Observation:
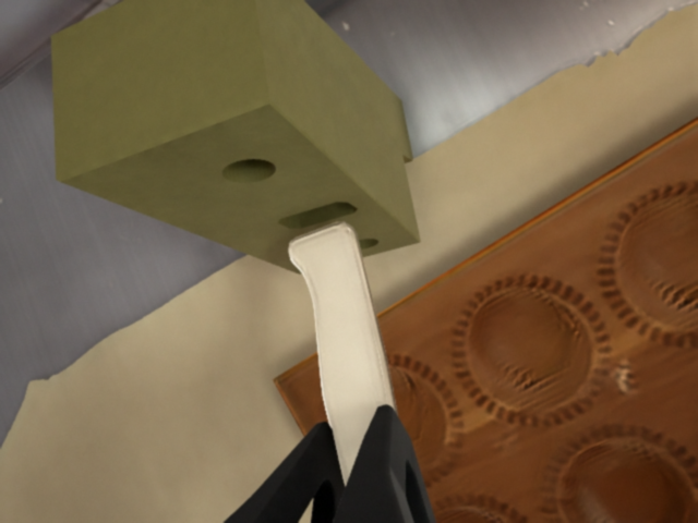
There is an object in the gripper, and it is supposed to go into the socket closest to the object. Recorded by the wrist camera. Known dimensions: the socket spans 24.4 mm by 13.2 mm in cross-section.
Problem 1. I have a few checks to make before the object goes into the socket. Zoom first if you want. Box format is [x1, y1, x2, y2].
[240, 140, 560, 460]
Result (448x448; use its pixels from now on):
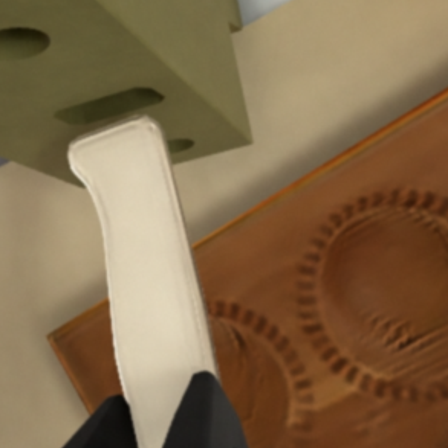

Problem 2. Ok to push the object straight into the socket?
No. Swing the object's tail end 6.3° away from the camera, pivoting on its leading end. Then push it straight in.

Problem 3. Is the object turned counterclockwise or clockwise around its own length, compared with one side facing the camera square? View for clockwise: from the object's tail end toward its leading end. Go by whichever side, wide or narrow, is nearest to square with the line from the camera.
Counterclockwise
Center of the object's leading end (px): [113, 129]
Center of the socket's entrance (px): [109, 106]
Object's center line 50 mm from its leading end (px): [158, 353]
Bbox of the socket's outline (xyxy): [52, 87, 165, 124]
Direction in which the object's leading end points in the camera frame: [-0.20, -0.91, 0.36]
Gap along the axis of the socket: 6 mm
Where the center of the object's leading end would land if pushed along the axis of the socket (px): [109, 106]
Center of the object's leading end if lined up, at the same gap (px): [112, 130]
